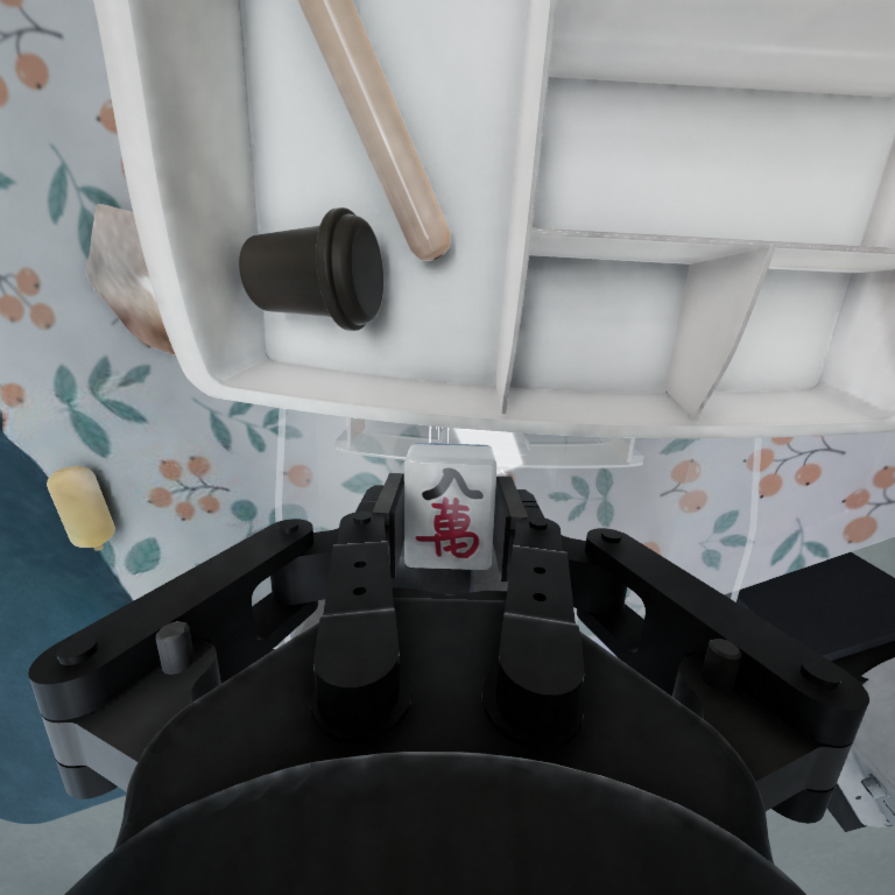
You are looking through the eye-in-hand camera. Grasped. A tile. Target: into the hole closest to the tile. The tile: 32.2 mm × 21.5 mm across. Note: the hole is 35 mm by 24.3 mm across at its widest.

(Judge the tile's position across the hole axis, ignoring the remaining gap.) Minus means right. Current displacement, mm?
-7.4 mm
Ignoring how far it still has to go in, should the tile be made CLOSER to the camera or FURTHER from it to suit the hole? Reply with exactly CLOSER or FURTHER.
CLOSER
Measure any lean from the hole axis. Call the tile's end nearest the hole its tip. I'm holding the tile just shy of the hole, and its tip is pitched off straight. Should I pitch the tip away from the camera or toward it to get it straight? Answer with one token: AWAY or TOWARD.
AWAY
